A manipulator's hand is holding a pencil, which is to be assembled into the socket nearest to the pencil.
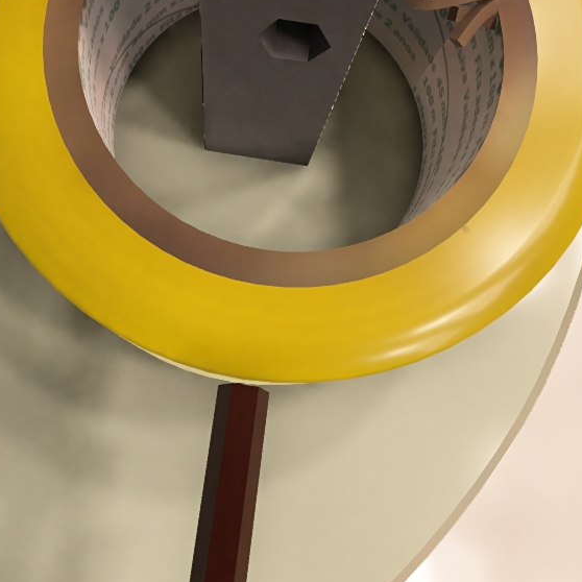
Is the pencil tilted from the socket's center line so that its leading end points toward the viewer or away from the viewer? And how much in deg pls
10 degrees away

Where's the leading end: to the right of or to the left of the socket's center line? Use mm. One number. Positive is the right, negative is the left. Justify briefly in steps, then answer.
Leading end at (243, 387), socket at (293, 41)
Gap along the axis ≈ 54.9 mm
Pushed straight in, it lands at (295, 42)
Its miss has a component of 1.8 px to the right
Scale that way ≈ 6.33 px/mm
Offset = 1.8 / 6.33 = 0.3 mm
So: 0.3

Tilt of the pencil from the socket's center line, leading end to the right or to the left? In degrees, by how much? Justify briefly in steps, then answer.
Leading end at (243, 387)
20 mm back along its center line: (224, 531)
If it were straight, that would be at (223, 528)
The difference has a component of 2.0 px to the right
At about 7.18 px/mm, that's 2.0 / 7.18 = 0.3 mm
Its rear end leans asin(0.3 / 20) = 1° that way, so its leading end points to the left
So: 1 degree left

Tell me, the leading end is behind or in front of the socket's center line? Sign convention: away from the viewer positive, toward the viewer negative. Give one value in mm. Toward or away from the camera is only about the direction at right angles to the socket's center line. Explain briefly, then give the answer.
Leading end at (243, 387), socket at (293, 41)
Gap along the axis ≈ 54.9 mm
Pushed straight in, it lands at (295, 42)
Its miss has a component of 0.4 px away from the viewer
Scale that way ≈ 3.52 px/mm
Offset = 0.4 / 3.52 = 0.1 mm
So: 0.1
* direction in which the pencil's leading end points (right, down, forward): [0.14, -0.94, 0.30]
